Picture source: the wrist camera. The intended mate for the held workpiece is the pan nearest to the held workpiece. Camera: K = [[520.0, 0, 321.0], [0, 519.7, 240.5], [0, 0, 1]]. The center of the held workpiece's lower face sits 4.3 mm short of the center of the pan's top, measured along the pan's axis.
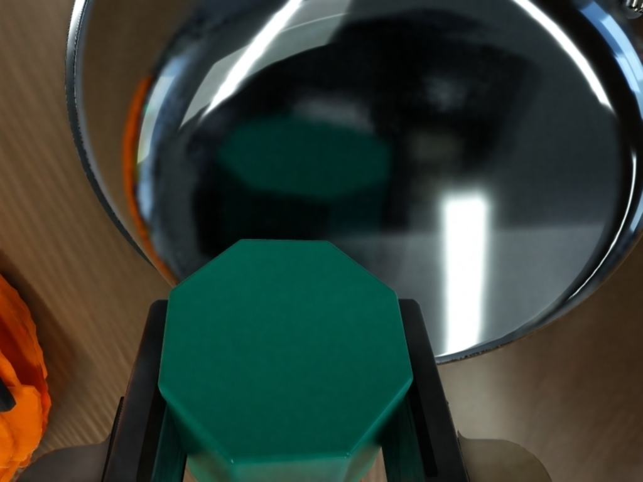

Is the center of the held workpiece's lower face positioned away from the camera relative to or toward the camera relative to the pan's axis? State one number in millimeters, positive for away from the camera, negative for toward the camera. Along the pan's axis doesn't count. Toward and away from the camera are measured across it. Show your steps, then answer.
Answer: Leading end at (282, 301), pan at (382, 243)
Gap along the axis ≈ 4.3 mm
Pushed straight on, it lands at (284, 285)
Its miss has a component of 46.0 px away from the camera
Scale that way ≈ 3.44 px/mm
Offset = 46.0 / 3.44 = 13.4 mm
Answer: 13.4

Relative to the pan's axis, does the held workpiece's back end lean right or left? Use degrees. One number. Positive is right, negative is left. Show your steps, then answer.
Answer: Leading end at (282, 301)
30 mm back along its center line: (280, 451)
If it were straight, that would be at (265, 443)
The difference has a component of 14.6 px right
At about 6.04 px/mm, that's 14.6 / 6.04 = 2.4 mm
Its back end leans asin(2.4 / 30) = 5° that way, so its leading end points left
Answer: 5

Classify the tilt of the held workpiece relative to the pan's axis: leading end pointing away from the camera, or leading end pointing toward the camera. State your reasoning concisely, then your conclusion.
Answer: Leading end at (282, 301)
30 mm back along its center line: (280, 451)
If it were straight, that would be at (265, 443)
The difference has a component of 8.9 px away from the camera
At about 2.75 px/mm, that's 8.9 / 2.75 = 3.2 mm
Its back end leans asin(3.2 / 30) = 6° that way, so its leading end points toward the camera
Answer: Toward

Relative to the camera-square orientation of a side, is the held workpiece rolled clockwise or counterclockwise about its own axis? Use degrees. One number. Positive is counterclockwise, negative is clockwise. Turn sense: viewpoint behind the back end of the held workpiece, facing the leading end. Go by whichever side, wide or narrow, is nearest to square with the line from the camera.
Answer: -1

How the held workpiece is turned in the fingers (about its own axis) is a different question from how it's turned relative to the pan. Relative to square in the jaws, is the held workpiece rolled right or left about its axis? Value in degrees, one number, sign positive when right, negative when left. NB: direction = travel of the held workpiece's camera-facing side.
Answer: 0
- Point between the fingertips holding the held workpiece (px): (285, 331)
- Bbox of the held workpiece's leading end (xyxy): [232, 236, 336, 349]
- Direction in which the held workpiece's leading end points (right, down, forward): [-0.04, -0.76, 0.65]
